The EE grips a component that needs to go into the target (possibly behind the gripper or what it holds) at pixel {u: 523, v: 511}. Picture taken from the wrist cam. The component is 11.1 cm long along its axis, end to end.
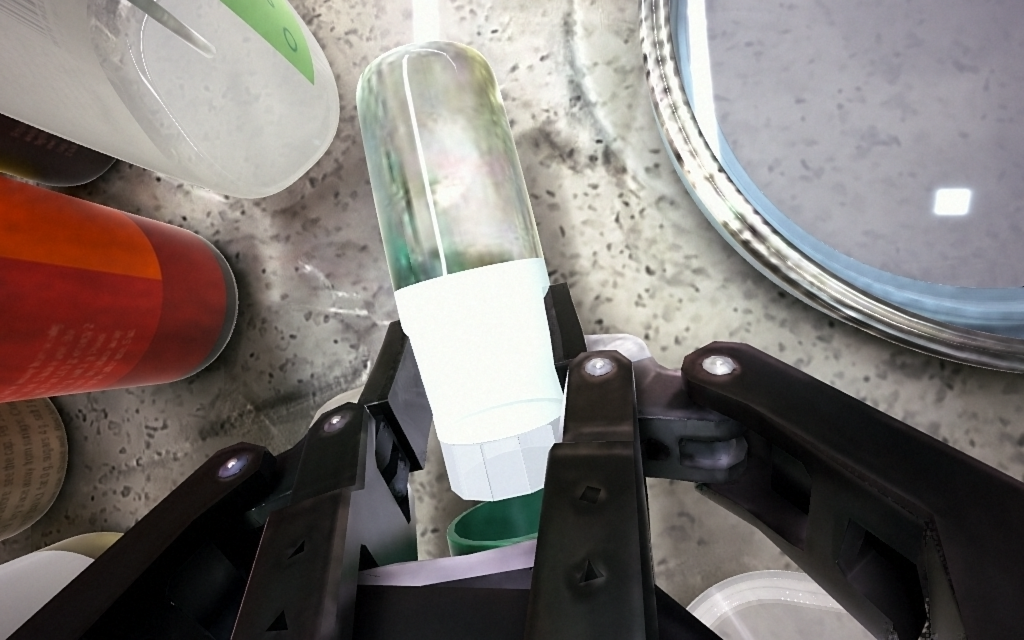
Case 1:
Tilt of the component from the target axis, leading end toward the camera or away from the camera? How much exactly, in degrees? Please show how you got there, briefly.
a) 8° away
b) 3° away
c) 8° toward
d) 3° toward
If it were straight, the component would be seen about 78° from end-on
It's seen about 70° from end-on
Its rear end leans 78 - 70 = 8° toward the camera, so its leading end points away from the camera
Final answer: a

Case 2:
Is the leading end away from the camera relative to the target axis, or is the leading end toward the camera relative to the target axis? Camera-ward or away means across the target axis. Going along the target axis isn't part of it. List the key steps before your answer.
Leading end at (515, 469), target at (523, 511)
Gap along the axis ≈ 10.4 mm
Pushed straight in, it lands at (523, 506)
Its miss has a component of 3.8 px away from the camera
Scale that way ≈ 1.1 px/mm
Offset = 3.8 / 1.1 = 3.5 mm
Final answer: away
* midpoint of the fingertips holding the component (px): (487, 330)
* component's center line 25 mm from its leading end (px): (494, 383)
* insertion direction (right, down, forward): [0.23, 0.97, -0.11]
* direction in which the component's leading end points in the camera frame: [0.23, 0.97, 0.04]
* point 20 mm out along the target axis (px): (505, 437)
